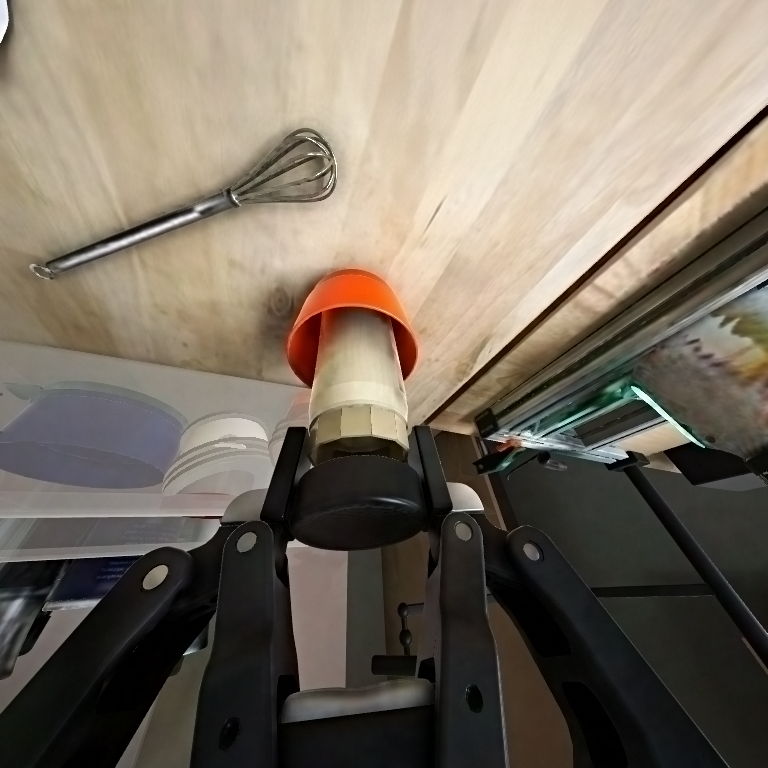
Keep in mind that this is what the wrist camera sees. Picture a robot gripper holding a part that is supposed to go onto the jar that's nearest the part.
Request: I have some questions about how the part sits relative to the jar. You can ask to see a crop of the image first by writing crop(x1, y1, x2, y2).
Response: crop(250, 370, 430, 550)
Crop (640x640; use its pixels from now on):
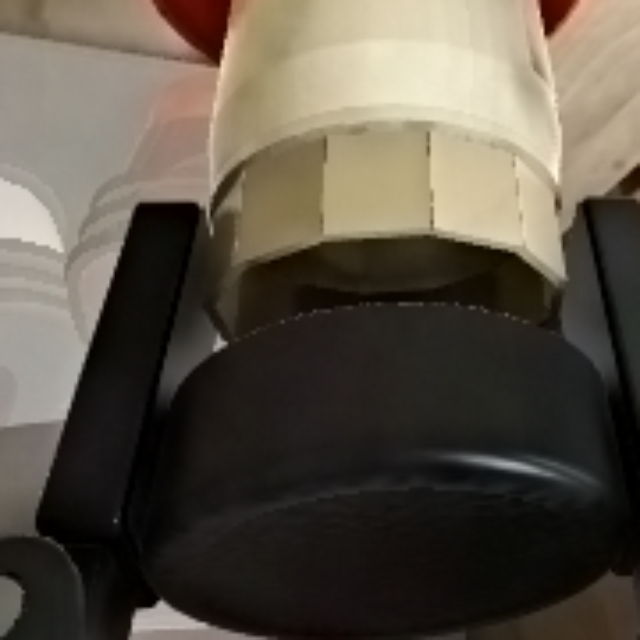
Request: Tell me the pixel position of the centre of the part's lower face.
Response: (392, 419)
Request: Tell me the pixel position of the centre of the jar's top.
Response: (390, 313)
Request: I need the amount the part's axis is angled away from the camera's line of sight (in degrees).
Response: 65
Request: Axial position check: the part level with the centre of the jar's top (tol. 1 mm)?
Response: No
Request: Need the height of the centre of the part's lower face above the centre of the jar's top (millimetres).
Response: 11.4
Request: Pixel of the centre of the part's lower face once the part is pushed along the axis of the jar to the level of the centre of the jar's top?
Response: (391, 320)
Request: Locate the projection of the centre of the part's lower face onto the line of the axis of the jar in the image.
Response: (391, 413)
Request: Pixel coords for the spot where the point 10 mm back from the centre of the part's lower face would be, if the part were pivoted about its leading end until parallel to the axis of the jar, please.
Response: (393, 519)
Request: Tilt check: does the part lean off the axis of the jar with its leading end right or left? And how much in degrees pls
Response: 1° right
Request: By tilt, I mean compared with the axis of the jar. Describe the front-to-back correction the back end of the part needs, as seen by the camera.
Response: Leaning away from the camera
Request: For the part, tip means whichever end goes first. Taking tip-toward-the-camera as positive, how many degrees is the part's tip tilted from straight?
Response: -9 degrees
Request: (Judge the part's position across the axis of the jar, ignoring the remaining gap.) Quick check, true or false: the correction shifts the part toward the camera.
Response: True
